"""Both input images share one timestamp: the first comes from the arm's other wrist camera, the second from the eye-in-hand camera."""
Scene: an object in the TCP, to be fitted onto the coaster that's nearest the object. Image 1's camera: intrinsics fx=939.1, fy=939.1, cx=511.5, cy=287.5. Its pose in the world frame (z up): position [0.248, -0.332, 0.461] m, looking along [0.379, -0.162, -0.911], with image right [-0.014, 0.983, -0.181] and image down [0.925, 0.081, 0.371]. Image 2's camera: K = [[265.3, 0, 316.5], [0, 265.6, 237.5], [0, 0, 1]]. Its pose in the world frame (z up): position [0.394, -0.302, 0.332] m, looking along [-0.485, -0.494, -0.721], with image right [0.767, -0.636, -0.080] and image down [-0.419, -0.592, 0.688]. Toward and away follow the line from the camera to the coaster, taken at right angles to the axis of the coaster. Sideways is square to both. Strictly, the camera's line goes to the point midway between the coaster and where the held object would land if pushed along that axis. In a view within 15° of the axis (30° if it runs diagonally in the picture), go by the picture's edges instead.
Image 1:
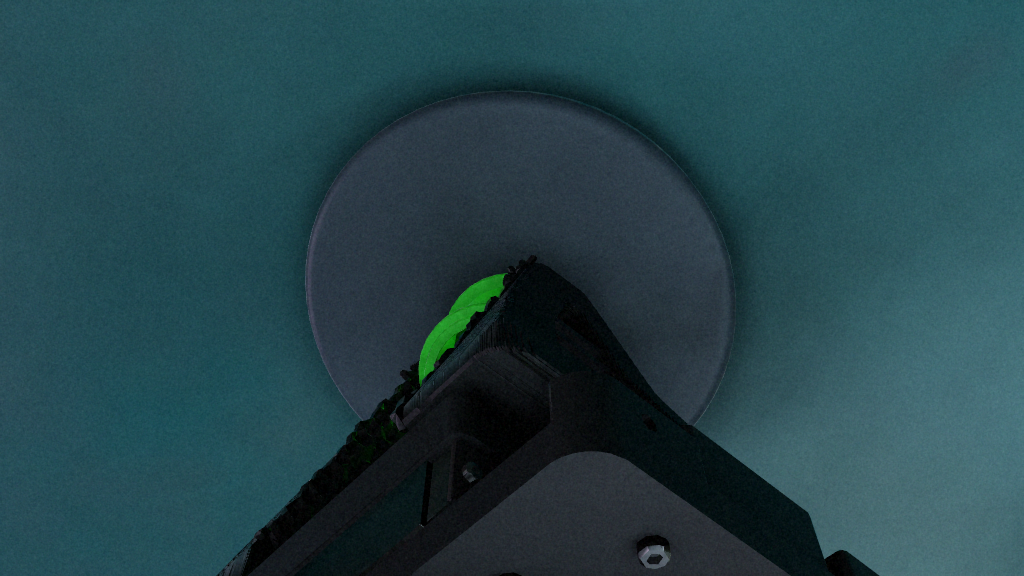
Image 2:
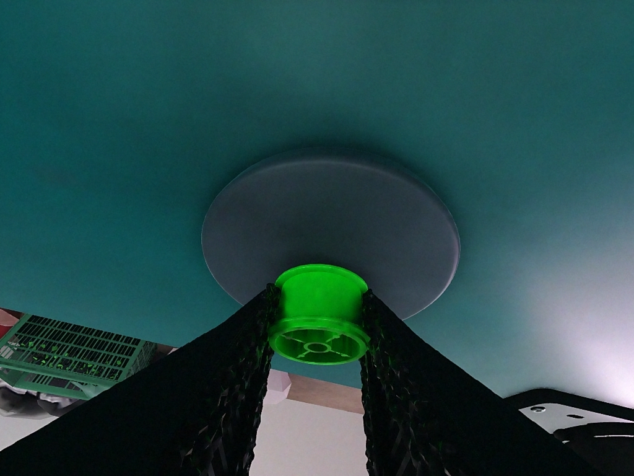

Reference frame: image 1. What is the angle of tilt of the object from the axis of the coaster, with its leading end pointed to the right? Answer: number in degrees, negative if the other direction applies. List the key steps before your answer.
Leading end at (520, 343)
10 mm back along its center line: (510, 361)
If it were straight, that would be at (512, 363)
The difference has a component of 2.6 px to the left
At about 4.68 px/mm, that's 2.6 / 4.68 = 0.6 mm
Its back end leans asin(0.6 / 10) = 3° that way, so its leading end points to the right
Answer: 3
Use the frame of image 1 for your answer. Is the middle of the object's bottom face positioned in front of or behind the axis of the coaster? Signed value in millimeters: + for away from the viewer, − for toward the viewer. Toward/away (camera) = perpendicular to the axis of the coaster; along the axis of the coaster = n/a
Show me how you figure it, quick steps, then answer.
Image 1: leading end at (520, 343), coaster at (509, 317)
Image 2: leading end at (321, 289), coaster at (325, 277)
Let g be the gap along the axis, d the offset away from image 1's camera, and s the offset to the right in image 1
s ≈ 4.7 mm
In image 1 it looks 4.2 mm out along the axis: 0.44 g + 0.9 d - 0.02 s = 4.2
In image 2 it looks 4.3 mm out along the axis: 0.79 g - 0.22 d - 0.58 s = 4.3
Solving: g = 9.0 mm, d = 0.4 mm
Answer: 0.4
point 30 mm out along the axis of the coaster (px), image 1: (482, 376)
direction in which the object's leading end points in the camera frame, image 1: [0.23, -0.34, 0.91]
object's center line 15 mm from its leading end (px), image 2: (318, 327)
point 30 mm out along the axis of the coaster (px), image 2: (320, 350)
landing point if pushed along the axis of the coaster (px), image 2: (323, 270)
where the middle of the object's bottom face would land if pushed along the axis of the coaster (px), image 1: (527, 326)
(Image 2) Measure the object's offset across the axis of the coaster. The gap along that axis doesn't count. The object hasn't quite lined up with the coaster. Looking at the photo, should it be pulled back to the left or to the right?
It should be pulled back to the right.
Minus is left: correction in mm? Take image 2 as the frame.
1.3 mm
